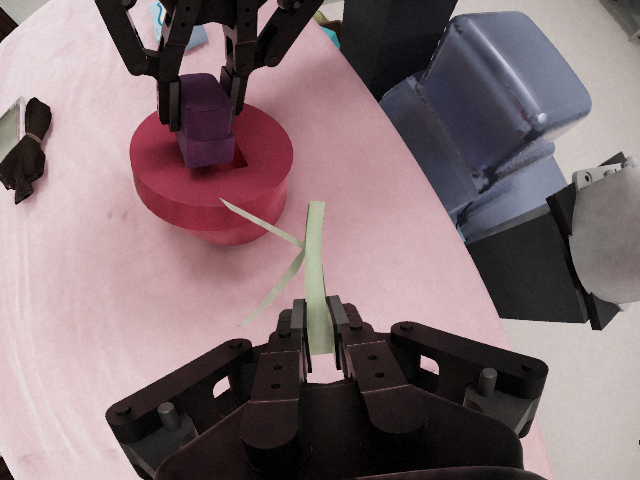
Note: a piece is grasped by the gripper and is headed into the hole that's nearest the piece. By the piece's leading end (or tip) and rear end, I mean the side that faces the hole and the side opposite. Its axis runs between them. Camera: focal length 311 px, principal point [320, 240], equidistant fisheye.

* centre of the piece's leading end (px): [199, 139]
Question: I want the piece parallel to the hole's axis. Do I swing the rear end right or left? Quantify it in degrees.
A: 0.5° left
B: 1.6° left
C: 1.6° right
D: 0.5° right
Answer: C
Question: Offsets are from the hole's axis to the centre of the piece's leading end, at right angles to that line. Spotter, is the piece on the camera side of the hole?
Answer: Yes
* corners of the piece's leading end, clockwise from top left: [171, 121], [209, 116], [233, 161], [187, 169]
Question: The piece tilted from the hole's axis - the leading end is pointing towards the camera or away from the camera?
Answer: towards
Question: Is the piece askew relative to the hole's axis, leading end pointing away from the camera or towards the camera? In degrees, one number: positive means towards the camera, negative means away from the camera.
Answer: 5.9
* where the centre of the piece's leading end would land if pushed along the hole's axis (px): [199, 146]
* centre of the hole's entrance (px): [212, 140]
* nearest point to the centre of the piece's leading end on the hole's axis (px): [213, 133]
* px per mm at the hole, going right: 1.3
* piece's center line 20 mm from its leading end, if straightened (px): [201, 116]
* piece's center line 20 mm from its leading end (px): [200, 114]
